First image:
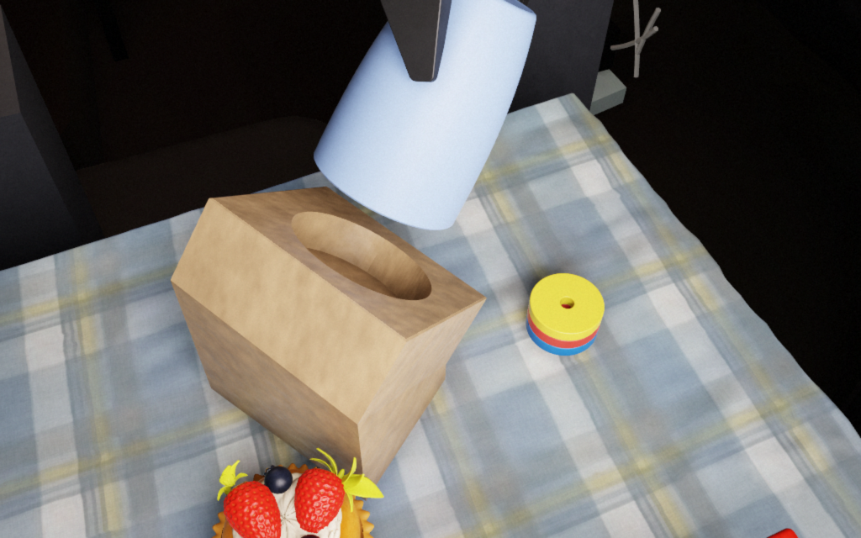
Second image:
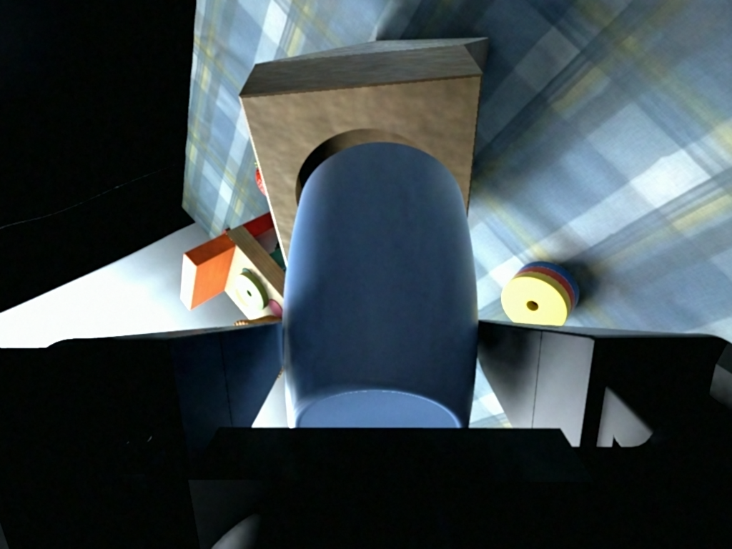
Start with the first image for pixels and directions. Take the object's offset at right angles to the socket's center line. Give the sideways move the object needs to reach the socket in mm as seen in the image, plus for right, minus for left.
+6.4 mm

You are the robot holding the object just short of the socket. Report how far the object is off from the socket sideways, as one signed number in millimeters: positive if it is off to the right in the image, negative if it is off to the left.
-6.4 mm

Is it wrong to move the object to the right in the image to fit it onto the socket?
No

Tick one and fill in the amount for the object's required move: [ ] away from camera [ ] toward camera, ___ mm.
Toward camera, 9.1 mm

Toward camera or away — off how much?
9.1 mm away from the camera.

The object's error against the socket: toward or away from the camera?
Away

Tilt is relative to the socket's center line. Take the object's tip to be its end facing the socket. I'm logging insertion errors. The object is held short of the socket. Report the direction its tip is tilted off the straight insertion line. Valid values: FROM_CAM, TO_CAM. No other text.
FROM_CAM
